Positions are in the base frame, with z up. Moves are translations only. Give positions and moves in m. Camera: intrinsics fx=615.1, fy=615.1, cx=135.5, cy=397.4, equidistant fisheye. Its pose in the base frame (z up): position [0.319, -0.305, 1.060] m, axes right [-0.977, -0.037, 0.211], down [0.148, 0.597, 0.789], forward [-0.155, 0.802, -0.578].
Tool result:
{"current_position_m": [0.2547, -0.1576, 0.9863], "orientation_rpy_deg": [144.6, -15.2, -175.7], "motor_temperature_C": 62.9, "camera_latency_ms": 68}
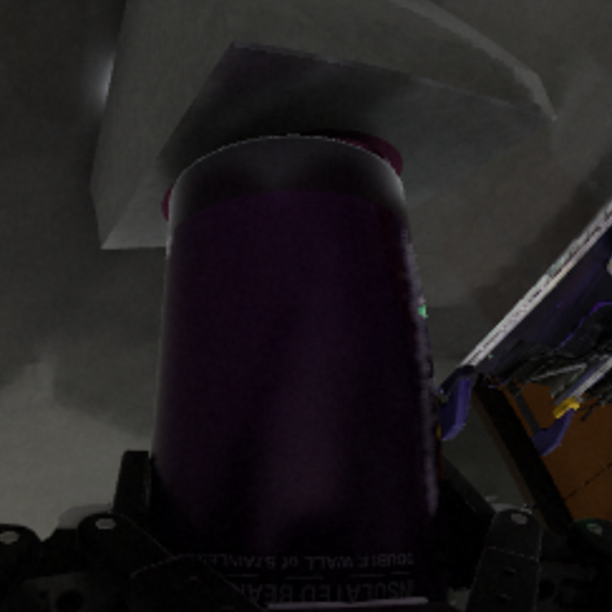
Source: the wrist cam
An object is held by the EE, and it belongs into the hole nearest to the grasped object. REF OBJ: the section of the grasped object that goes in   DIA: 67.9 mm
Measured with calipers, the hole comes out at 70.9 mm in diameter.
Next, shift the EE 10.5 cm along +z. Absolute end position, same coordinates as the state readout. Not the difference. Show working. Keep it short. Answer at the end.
Now at [0.2547, -0.1576, 0.9863]
Move by [0.0000, 0.0000, 0.1050]
x: 0.2547 + 0.0000 = 0.2547
y: -0.1576 + 0.0000 = -0.1576
z: 0.9863 + 0.1050 = 1.0913
Final answer: [0.2547, -0.1576, 1.0913]
